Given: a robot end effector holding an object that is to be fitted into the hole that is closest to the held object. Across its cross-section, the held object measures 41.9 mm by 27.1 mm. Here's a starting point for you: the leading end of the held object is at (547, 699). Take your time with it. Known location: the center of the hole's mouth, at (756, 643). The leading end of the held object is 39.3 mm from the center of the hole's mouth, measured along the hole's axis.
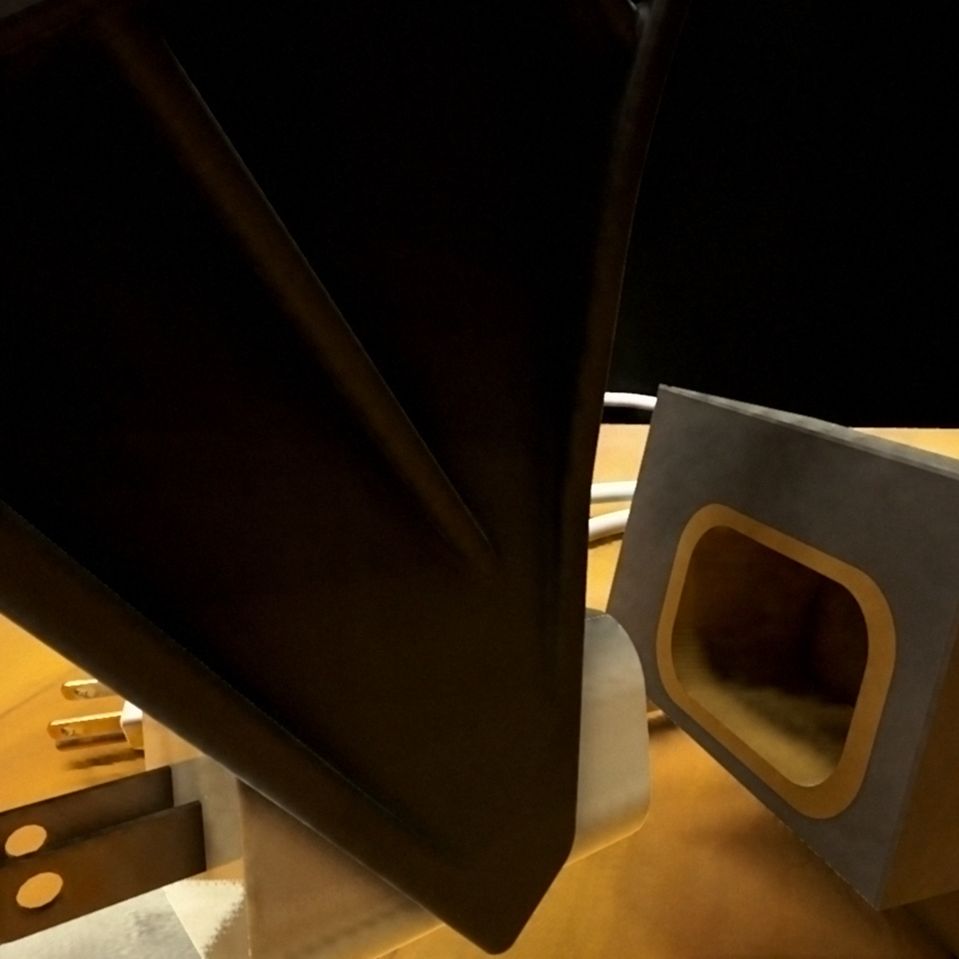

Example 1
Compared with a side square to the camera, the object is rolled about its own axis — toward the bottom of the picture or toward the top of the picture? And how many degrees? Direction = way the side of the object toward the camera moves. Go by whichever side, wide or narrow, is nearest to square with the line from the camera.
Down, 20°

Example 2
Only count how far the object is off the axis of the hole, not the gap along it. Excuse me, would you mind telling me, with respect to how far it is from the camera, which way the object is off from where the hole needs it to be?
Too near the camera

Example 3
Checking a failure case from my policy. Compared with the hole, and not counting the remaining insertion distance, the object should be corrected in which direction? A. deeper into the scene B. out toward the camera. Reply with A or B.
A

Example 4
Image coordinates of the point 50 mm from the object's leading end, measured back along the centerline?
(79, 848)

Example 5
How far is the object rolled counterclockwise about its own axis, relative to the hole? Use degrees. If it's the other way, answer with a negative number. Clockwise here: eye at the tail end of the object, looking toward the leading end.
+14

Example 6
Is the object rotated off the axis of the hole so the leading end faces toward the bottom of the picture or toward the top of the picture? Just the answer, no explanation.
Up

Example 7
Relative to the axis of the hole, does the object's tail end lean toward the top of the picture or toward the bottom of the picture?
Down

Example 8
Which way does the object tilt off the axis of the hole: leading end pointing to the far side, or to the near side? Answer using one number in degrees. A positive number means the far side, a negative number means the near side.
+5

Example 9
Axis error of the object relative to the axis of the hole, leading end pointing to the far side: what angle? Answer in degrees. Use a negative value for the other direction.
+5

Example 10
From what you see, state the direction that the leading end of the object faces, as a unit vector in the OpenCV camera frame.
[0.73, -0.06, 0.68]

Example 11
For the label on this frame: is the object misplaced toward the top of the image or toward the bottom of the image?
Bottom

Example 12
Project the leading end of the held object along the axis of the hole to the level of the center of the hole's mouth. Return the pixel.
(771, 690)
